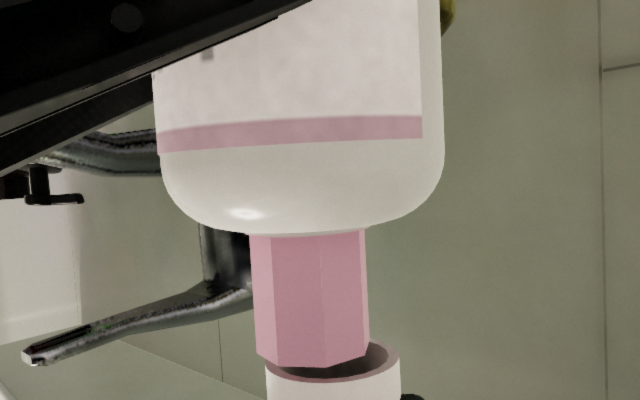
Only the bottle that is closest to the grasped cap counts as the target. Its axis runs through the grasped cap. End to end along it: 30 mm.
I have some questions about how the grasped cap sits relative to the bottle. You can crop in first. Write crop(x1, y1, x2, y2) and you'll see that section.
crop(260, 160, 500, 400)
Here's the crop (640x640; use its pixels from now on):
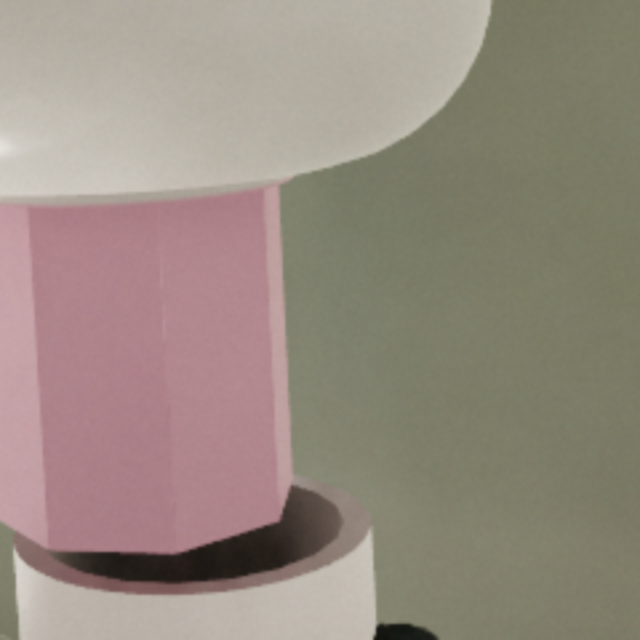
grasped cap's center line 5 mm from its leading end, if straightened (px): [195, 597]
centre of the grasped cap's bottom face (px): [191, 524]
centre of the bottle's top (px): [145, 497]
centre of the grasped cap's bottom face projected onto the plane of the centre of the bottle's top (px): [187, 455]
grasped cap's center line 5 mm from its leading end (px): [196, 597]
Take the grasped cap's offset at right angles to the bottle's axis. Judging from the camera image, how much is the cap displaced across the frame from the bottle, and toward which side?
2.8 mm toward the right
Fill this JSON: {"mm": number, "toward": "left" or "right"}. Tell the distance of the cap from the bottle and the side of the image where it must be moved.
{"mm": 2.8, "toward": "left"}
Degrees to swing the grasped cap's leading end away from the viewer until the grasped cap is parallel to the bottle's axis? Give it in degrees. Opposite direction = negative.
-1
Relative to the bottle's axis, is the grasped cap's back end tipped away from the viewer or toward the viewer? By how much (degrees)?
toward, 1 deg
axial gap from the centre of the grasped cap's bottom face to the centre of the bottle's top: 4.7 mm
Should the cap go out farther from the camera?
No
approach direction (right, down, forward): [-0.06, -1.00, -0.07]
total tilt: 1 deg
